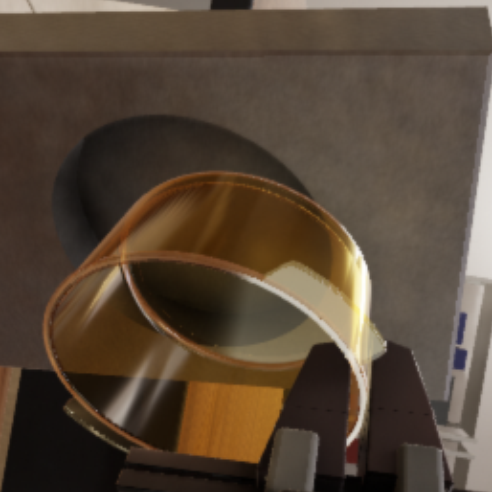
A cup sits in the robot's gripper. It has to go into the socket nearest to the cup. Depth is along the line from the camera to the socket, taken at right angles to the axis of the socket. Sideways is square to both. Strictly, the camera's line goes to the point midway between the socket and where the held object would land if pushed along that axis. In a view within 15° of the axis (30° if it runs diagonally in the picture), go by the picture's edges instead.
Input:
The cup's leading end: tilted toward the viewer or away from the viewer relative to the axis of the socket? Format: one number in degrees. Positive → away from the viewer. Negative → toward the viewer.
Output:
-1.4

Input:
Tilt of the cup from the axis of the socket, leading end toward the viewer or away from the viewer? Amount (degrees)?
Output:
1.4 degrees toward

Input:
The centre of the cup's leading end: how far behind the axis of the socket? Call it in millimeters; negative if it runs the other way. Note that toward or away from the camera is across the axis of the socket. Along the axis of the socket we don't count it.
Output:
0.4

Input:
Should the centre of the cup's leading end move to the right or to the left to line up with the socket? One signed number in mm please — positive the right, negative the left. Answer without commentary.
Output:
-18.5

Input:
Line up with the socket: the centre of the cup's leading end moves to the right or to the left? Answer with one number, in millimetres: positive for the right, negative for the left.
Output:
-18.5

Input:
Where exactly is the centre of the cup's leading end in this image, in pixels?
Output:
[244, 281]

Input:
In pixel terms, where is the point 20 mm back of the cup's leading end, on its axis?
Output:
[226, 327]

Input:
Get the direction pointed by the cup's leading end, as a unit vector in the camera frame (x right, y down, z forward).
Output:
[0.17, -0.66, 0.73]

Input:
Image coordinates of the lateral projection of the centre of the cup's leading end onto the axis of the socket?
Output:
[188, 256]

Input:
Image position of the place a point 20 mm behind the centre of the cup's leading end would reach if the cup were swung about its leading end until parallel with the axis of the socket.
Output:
[227, 327]

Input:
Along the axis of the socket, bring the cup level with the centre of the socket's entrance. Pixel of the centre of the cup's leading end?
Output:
[247, 273]
